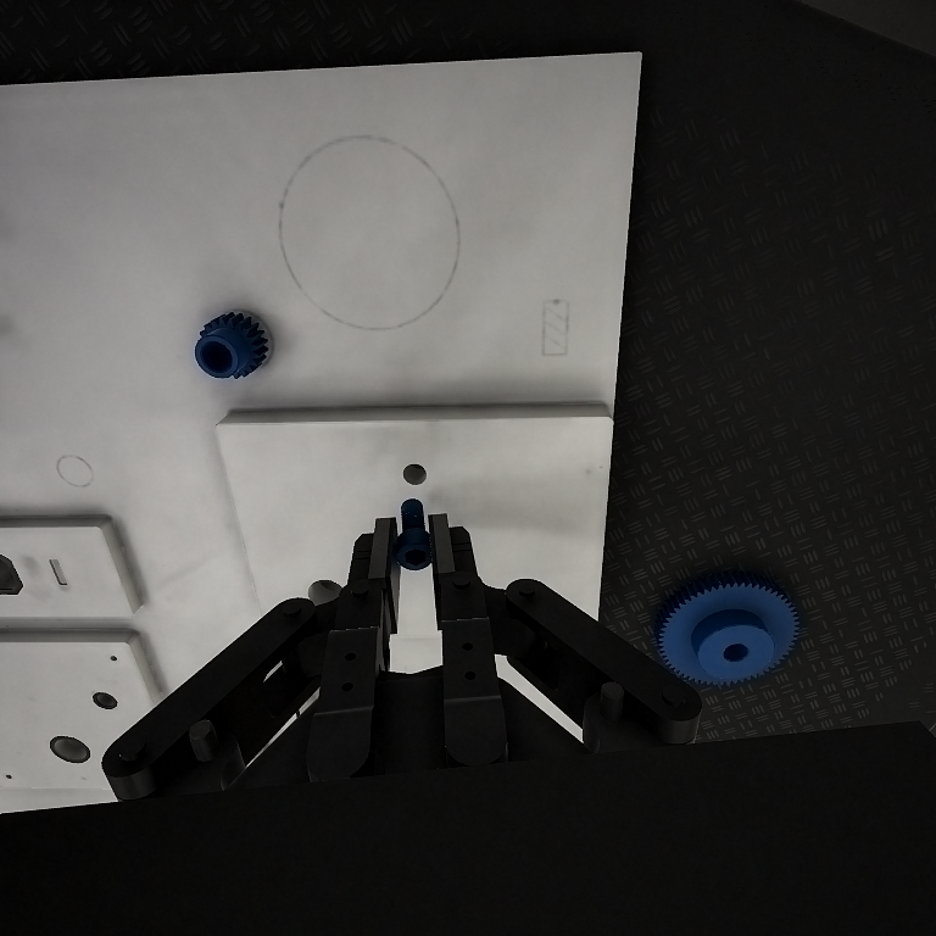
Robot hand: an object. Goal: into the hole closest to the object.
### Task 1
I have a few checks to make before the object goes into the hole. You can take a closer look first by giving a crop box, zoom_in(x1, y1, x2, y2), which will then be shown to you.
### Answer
zoom_in(360, 410, 510, 560)
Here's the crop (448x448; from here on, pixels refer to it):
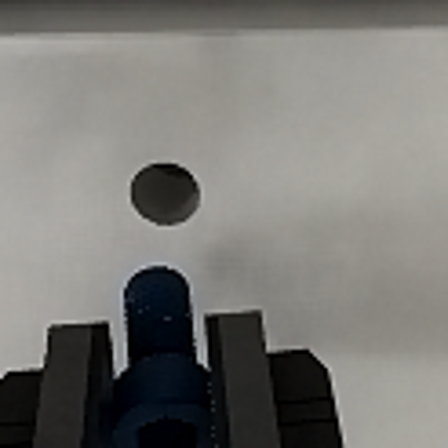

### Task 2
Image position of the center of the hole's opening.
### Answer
(165, 194)

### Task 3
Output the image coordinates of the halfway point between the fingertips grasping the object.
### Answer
(163, 417)

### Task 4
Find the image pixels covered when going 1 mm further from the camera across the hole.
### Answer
6.8

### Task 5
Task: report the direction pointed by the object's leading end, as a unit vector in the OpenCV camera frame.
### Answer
[-0.12, -0.55, 0.83]

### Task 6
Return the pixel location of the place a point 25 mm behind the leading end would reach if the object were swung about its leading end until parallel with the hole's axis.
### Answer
(128, 400)

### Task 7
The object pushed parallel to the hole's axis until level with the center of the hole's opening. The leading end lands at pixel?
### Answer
(165, 253)

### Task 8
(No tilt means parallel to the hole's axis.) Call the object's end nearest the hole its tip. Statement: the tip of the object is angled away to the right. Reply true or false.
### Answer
false

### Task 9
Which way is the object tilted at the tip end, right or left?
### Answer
Left

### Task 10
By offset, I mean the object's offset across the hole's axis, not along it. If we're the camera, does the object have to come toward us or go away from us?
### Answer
toward us

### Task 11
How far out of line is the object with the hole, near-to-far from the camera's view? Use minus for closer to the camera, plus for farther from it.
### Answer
+9 mm

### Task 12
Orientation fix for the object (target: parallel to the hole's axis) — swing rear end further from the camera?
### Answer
no

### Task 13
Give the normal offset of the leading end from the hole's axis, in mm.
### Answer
9 mm
